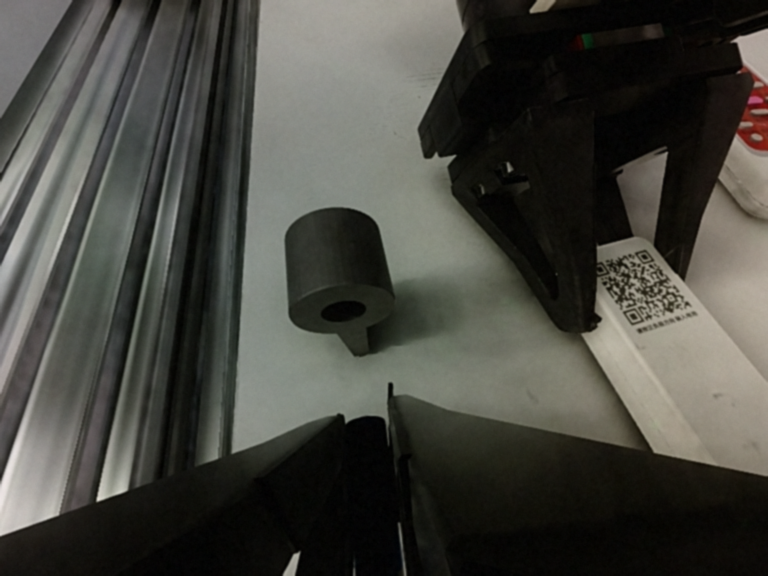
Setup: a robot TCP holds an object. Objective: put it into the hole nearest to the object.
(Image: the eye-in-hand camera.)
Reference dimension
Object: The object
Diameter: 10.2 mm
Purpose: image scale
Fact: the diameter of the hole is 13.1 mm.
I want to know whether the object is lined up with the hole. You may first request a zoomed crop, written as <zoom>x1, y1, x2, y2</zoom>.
<zoom>140, 196, 520, 576</zoom>
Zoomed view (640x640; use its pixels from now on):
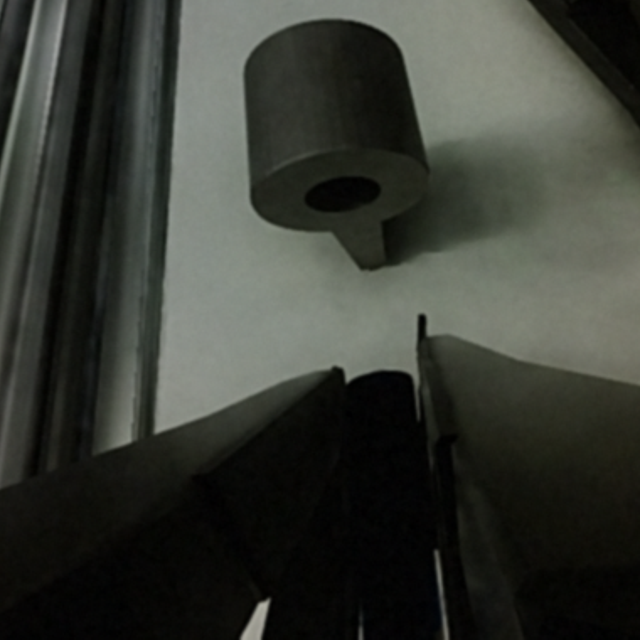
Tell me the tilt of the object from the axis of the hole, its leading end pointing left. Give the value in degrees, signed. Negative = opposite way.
-3
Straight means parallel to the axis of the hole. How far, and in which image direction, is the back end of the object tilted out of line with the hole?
3° to the left
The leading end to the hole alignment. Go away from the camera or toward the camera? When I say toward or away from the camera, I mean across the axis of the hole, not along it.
Toward
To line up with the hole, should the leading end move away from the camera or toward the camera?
Toward
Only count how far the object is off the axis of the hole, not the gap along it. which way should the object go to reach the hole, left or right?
left
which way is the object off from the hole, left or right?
right
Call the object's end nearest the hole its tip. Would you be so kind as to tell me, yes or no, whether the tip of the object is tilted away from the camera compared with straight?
Yes
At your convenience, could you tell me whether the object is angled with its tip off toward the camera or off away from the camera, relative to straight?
Away
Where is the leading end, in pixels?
(378, 372)
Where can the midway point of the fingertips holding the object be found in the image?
(382, 404)
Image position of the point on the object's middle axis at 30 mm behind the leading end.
(402, 619)
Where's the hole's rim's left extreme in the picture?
(304, 201)
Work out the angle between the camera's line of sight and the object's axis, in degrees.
74°
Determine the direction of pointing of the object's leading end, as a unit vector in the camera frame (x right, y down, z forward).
[-0.13, -0.80, 0.58]
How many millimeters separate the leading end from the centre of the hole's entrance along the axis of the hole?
29.0 mm
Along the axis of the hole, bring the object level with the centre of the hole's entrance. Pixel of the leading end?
(353, 204)
